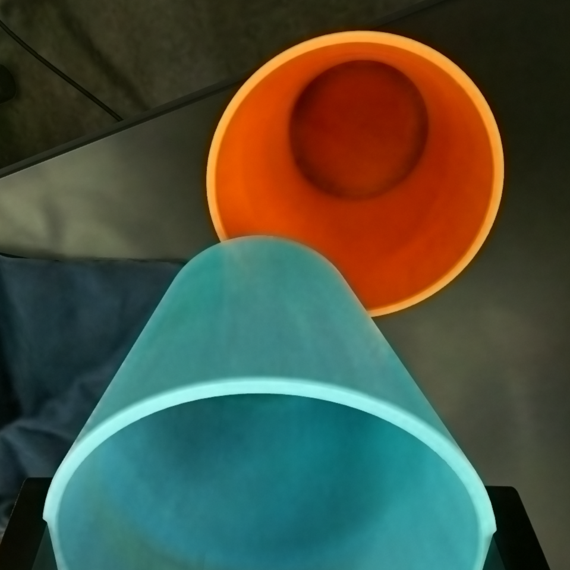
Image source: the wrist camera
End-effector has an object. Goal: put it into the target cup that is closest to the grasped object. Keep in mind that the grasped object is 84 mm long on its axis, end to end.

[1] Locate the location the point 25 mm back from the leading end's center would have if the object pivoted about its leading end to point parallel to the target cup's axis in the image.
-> (240, 366)
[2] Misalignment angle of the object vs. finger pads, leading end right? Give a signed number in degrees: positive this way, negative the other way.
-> 0
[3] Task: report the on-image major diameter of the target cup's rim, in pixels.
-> 282
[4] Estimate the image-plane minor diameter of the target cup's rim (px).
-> 265
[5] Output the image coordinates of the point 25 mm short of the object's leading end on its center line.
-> (258, 371)
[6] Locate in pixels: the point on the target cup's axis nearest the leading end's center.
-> (342, 205)
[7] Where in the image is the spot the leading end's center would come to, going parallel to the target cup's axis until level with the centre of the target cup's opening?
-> (264, 302)
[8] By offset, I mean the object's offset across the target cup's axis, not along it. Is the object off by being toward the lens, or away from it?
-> Away from the lens, 40.1 mm.
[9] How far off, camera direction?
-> 40.1 mm too far from the camera.
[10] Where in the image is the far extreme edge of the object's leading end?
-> (236, 395)
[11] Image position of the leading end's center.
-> (257, 322)
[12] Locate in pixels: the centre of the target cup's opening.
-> (345, 190)
